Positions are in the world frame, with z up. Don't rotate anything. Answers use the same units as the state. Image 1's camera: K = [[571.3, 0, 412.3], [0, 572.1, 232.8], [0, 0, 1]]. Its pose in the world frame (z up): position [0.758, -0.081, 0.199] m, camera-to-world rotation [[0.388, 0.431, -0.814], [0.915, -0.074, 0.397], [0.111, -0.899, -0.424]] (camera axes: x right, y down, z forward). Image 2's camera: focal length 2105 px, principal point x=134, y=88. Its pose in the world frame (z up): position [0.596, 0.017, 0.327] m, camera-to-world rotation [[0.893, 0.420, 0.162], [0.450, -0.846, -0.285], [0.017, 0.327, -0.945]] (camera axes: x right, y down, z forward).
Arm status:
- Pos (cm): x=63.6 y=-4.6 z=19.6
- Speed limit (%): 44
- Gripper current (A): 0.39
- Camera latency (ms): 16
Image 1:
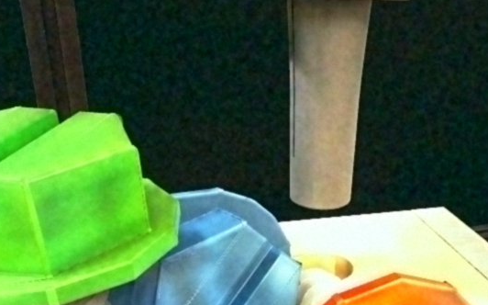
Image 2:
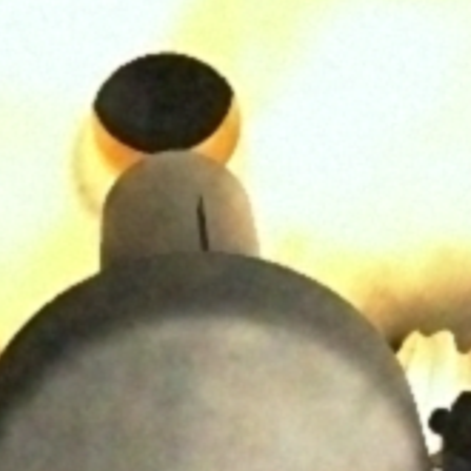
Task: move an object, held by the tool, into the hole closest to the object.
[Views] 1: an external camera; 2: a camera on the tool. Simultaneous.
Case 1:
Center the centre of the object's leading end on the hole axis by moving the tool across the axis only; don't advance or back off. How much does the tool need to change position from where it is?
x=-0.1 y=0.2 z=0.0
